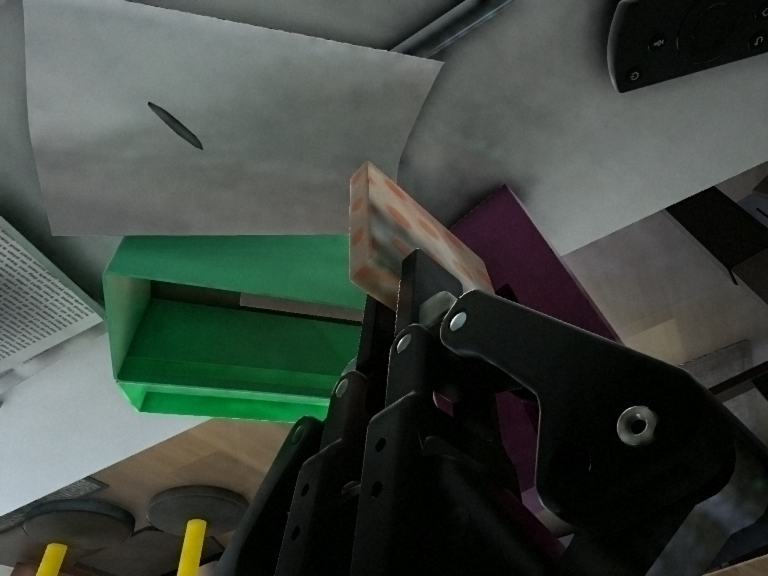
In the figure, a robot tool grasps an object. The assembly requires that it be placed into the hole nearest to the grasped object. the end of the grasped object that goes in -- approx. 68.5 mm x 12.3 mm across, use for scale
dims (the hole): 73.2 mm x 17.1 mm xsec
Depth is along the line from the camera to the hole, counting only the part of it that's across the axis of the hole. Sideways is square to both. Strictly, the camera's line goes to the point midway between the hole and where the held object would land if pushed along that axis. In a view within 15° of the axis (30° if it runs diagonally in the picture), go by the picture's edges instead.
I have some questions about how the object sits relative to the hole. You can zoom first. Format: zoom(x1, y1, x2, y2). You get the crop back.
zoom(348, 100, 768, 520)
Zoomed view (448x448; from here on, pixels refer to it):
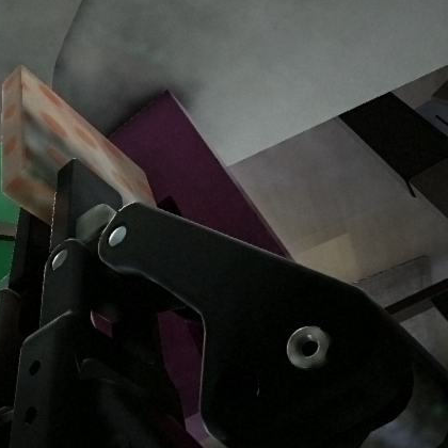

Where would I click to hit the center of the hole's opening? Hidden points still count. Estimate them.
(184, 266)

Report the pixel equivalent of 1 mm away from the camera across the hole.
2.1

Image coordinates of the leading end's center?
(152, 230)

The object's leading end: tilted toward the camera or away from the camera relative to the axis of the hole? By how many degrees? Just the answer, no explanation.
Toward, 5°

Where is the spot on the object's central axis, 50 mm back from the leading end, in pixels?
(60, 165)

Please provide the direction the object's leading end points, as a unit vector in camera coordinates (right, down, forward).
[0.75, 0.49, 0.45]

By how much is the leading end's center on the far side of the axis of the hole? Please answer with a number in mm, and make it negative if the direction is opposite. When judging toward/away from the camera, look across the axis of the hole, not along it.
13.9

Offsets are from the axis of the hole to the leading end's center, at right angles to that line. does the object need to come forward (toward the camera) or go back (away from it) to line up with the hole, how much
forward, 13.9 mm

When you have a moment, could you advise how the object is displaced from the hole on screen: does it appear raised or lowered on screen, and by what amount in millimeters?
Raised, 2.7 mm

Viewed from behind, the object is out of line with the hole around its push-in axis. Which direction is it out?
Clockwise

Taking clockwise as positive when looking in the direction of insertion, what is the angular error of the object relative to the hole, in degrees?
3°
